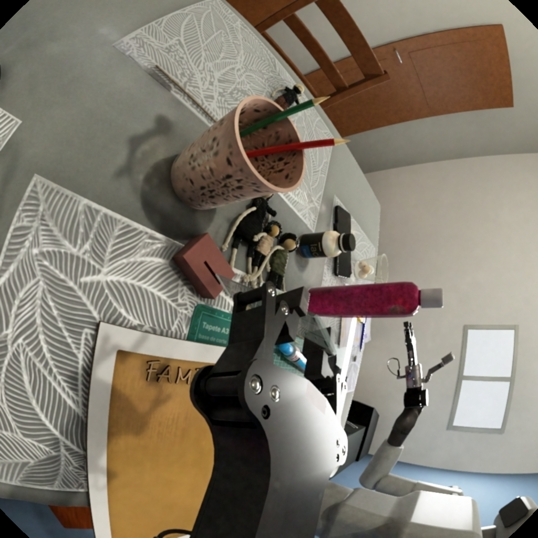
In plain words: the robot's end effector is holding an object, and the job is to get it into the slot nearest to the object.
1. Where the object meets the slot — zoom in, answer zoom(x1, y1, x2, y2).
zoom(180, 200, 340, 360)
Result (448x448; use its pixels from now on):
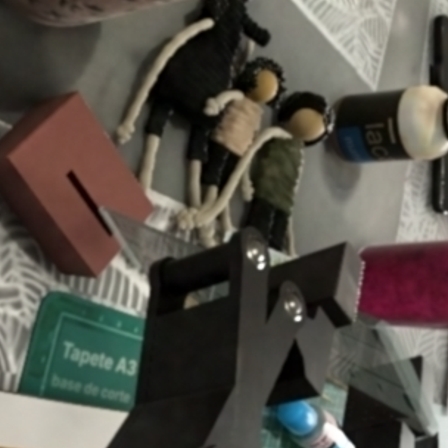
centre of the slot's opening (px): (91, 204)
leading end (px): (118, 237)
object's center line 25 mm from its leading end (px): (140, 249)
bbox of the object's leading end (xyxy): [97, 206, 138, 268]
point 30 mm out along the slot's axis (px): (141, 203)
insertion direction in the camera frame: [-0.75, 0.02, 0.66]
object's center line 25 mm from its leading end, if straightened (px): (160, 239)
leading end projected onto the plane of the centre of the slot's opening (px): (114, 237)
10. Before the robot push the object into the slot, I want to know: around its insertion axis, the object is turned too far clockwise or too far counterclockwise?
Too far clockwise
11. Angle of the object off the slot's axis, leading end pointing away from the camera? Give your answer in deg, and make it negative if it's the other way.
+19
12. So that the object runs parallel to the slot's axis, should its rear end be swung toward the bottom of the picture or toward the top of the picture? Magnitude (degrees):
8 degrees up
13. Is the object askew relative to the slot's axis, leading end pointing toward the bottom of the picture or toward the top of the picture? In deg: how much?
8 degrees up
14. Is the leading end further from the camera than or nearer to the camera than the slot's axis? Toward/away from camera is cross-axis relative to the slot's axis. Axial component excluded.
further
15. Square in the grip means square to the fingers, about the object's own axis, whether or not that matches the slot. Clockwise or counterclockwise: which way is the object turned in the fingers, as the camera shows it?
clockwise
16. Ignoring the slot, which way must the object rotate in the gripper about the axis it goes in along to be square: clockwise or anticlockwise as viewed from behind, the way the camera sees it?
anticlockwise
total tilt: 21 degrees
